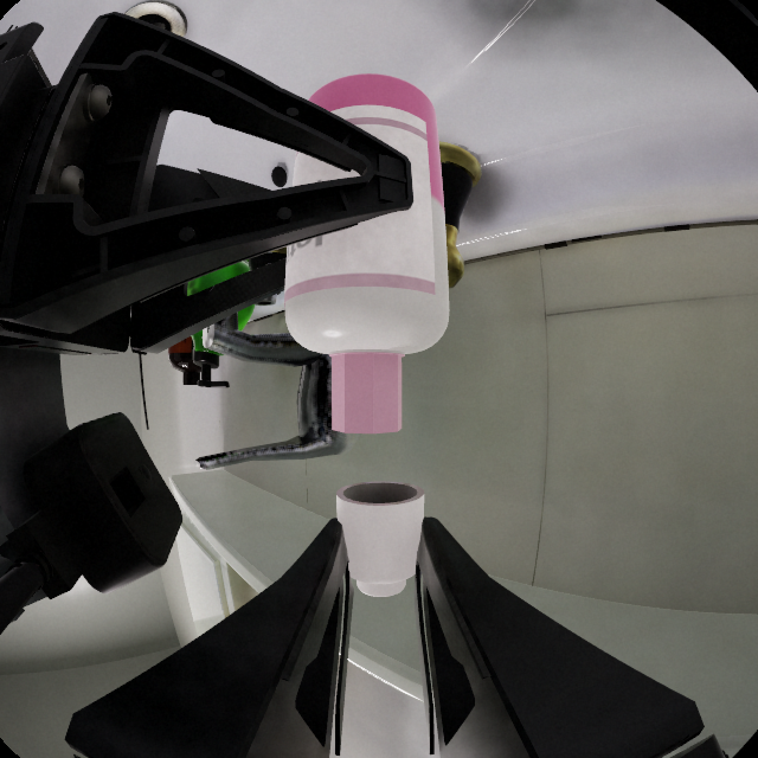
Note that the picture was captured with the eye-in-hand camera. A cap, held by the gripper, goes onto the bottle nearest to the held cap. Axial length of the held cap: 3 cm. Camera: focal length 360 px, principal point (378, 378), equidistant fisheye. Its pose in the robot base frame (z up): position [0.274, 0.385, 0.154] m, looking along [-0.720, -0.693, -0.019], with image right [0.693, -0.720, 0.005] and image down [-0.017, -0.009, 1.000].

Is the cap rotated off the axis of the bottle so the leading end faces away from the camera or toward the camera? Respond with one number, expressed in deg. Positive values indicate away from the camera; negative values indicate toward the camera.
0.7
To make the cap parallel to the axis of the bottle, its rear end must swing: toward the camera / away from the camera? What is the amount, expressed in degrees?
Away, 0.7°
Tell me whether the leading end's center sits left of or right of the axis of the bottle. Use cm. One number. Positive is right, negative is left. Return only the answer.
0.32
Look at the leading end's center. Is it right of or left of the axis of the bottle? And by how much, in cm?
Right, 0.32 cm
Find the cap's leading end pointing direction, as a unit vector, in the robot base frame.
[-0.01, 0.00, -1.00]
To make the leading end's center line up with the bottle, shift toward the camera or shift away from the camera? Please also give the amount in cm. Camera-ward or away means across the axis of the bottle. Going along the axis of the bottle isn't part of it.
Unclear from this view: somewhere between 0.80 cm toward and 0.40 cm away. I'd look again from closer, or from another side.
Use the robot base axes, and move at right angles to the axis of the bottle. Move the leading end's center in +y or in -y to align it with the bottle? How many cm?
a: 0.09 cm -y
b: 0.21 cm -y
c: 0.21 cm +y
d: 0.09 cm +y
c
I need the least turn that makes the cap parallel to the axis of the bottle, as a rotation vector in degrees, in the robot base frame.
[0, -1, 0]
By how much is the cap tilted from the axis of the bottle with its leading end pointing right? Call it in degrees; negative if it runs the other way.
-0.4
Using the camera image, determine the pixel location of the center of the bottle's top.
(367, 429)
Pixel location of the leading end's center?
(380, 492)
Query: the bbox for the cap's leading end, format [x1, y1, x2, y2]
[336, 481, 424, 505]
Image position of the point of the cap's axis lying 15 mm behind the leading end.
(380, 542)
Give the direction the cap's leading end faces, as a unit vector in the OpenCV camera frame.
[-0.01, -1.00, 0.03]
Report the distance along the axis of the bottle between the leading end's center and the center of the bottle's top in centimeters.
1.71 cm
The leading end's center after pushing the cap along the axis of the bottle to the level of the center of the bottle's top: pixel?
(379, 429)
